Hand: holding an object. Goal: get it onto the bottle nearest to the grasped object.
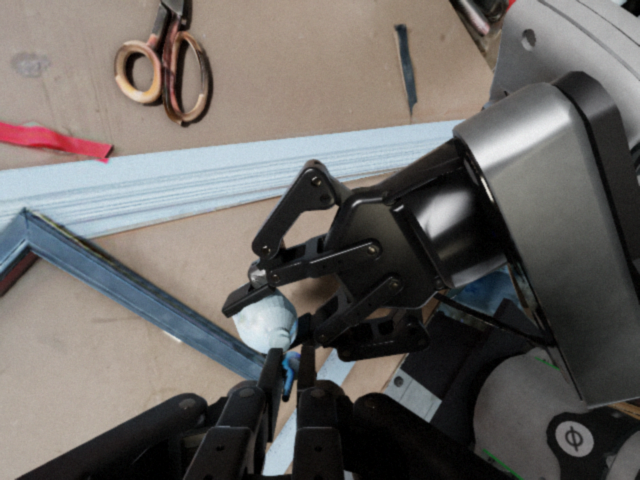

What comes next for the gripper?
Swing the object's back end 23.4° to the right and 5.4° toward the bottom of the picture, pivoting on its leading end. Shift the object 2.4 mm toward the top of the picture. Then push it straight on.
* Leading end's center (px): (292, 364)
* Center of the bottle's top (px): (282, 344)
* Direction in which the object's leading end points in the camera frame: [0.01, -0.03, 1.00]
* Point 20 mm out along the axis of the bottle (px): (294, 361)
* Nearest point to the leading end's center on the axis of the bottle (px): (292, 359)
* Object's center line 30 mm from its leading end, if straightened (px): (315, 398)
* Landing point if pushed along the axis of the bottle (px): (281, 349)
